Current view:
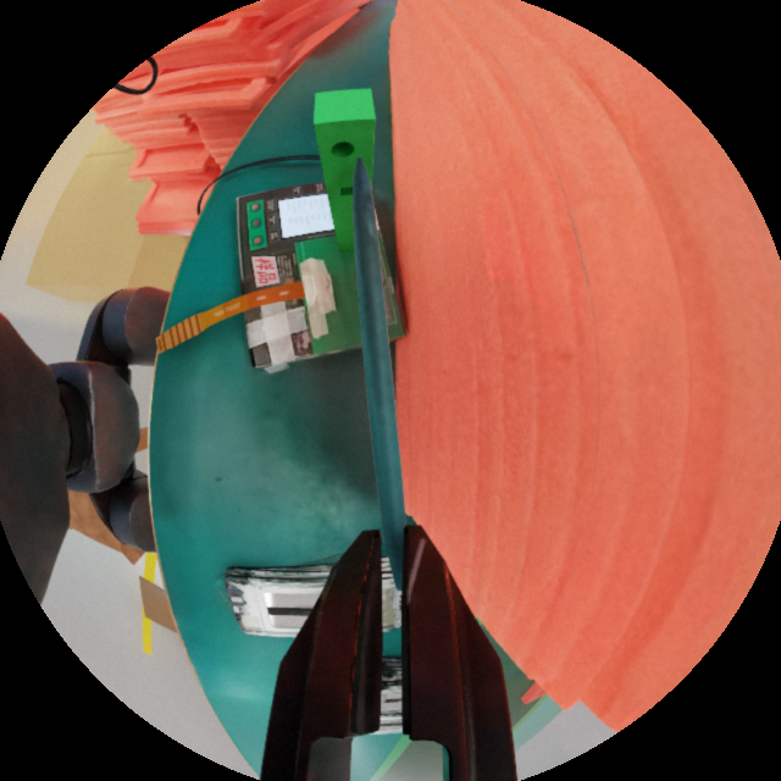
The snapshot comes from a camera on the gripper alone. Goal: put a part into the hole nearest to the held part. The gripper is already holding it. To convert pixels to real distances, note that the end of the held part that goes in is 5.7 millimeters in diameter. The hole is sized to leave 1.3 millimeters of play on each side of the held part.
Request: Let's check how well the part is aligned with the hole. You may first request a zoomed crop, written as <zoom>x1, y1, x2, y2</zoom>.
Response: <zoom>300, 110, 430, 240</zoom>
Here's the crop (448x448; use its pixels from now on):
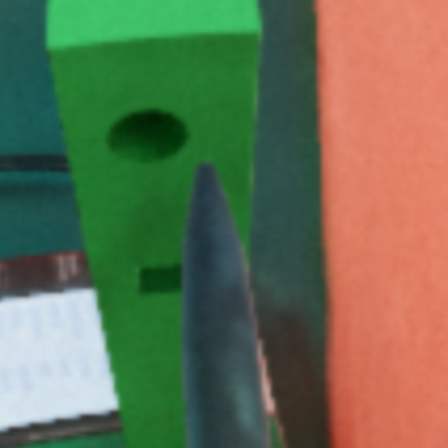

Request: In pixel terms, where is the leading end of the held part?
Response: [205, 167]

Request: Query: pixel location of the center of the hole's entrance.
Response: [147, 136]

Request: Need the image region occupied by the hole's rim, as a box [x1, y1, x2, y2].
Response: [106, 110, 188, 162]

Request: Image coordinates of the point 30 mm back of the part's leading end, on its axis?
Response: [223, 389]

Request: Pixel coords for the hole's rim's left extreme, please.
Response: [106, 141]

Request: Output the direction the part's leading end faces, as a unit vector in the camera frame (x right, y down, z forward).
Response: [-0.10, -0.99, 0.03]

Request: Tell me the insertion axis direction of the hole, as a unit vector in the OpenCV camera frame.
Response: [-0.10, -0.99, -0.05]

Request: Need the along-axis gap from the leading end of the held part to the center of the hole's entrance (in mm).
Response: 6.4 mm

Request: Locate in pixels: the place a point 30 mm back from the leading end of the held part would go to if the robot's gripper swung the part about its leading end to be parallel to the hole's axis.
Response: [227, 403]

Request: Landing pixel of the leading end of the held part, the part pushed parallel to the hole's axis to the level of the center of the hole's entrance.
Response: [201, 127]

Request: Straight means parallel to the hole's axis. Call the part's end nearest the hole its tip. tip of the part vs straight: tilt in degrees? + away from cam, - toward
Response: +4.6°

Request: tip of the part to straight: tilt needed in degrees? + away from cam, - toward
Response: -4.6°

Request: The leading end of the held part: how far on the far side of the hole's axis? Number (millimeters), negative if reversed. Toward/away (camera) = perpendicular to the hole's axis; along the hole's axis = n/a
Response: -0.8
